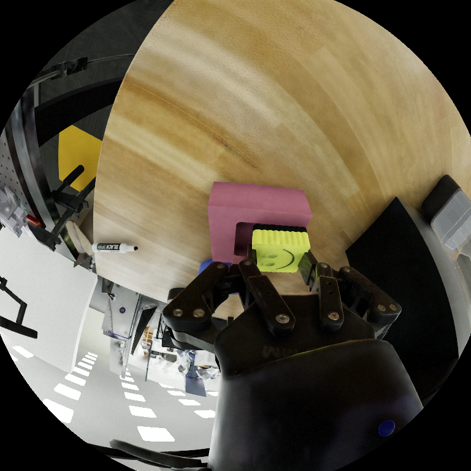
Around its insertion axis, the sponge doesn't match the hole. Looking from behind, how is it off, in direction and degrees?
Counter-clockwise by 4°
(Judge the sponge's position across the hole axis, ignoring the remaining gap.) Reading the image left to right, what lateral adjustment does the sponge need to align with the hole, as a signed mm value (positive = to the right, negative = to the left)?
-14 mm
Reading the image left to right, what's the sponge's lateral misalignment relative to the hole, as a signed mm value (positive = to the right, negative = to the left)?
+14 mm
